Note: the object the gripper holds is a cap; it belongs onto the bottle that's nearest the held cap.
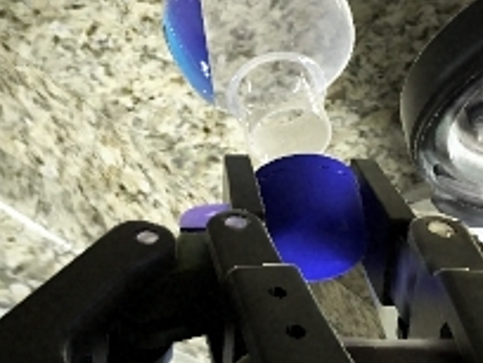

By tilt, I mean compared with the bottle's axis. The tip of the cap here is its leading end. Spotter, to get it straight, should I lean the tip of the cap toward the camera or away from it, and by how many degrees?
Away from the camera, 4°
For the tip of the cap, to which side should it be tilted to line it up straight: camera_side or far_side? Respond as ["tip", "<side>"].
["tip", "far_side"]
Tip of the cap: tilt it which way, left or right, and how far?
6° to the left
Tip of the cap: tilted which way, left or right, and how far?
6° to the right
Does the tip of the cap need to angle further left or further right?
Further left
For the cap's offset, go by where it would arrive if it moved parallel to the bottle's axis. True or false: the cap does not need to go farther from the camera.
True
